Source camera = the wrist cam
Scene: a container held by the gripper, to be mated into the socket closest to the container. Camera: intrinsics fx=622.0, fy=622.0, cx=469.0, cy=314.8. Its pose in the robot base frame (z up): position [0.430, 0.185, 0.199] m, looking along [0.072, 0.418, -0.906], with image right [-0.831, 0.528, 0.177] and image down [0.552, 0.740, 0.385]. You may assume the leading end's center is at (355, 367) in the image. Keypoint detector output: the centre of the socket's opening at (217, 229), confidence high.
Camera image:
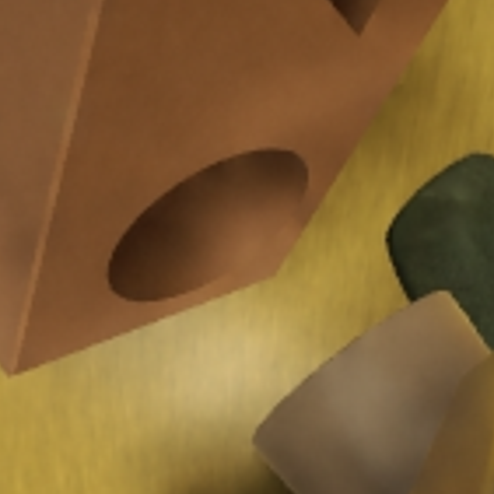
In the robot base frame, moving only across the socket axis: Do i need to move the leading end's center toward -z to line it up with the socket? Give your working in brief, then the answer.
Move to the right ≈ -3.8 mm, along [-0.96, 0.03, -0.29]
Move further from the camera ≈ 9.2 mm, along [0.27, 0.51, -0.82]
z: -3.8 × -0.29 + 9.2 × -0.82 = -6.4 mm
Answer: Yes
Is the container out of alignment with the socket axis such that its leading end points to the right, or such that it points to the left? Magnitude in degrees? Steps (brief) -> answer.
Leading end at (355, 367)
20 mm back along its center line: (422, 452)
If it were straight, that would be at (423, 450)
The difference has a component of 2.1 px to the left
At about 5.52 px/mm, that's 2.1 / 5.52 = 0.4 mm
Its tail end leans asin(0.4 / 20) = 1° that way, so its leading end points to the right
Answer: Right, 1°
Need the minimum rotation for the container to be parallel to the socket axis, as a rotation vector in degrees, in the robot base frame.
[-1, -1, 1]
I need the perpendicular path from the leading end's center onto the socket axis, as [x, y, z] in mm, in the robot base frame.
[6.0, 4.5, -6.4]
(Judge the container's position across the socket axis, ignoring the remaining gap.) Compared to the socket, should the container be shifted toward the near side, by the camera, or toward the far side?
Toward the far side, 9.2 mm.
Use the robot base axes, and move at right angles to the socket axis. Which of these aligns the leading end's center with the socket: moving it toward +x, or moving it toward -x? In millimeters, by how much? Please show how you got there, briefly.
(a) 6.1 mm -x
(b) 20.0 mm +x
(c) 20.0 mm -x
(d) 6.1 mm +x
Move to the right ≈ -3.8 mm, along [-0.96, 0.03, -0.29]
Move further from the camera ≈ 9.2 mm, along [0.27, 0.51, -0.82]
x: -3.8 × -0.96 + 9.2 × 0.27 = 6.1 mm
Answer: d
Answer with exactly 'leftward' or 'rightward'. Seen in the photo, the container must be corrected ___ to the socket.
leftward
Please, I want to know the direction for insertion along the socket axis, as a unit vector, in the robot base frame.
[0.13, -0.86, -0.49]
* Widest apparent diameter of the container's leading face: 248 px
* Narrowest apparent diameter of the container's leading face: 40 px
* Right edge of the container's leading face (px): (448, 296)
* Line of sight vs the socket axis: 65°
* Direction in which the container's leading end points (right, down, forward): [-0.63, -0.77, 0.11]
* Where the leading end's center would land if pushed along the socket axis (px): (219, 202)
